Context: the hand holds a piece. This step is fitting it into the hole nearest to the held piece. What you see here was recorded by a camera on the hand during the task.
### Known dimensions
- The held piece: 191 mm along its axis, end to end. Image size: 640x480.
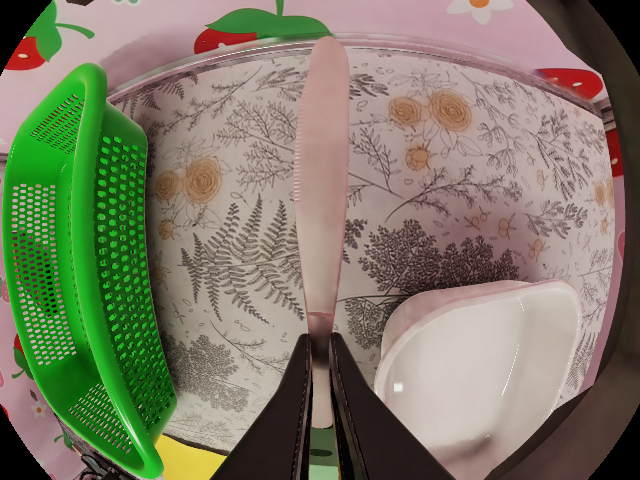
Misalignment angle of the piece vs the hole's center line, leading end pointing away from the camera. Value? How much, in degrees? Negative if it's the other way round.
17.4
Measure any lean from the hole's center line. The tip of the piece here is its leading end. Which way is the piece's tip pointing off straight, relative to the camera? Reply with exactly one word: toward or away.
away
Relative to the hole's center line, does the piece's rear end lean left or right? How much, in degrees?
0.2 deg left
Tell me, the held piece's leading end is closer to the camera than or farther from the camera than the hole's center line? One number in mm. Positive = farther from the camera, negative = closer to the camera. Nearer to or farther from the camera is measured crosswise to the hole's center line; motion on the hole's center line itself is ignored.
5.0
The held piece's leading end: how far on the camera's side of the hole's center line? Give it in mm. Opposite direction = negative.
-5.0
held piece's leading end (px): (319, 427)
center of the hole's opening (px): (318, 452)
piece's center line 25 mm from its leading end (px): (319, 409)
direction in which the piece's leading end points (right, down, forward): [-0.01, 0.93, 0.36]
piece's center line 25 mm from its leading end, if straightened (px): (319, 399)
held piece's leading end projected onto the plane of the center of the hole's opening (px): (318, 447)
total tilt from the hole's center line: 17.4 deg
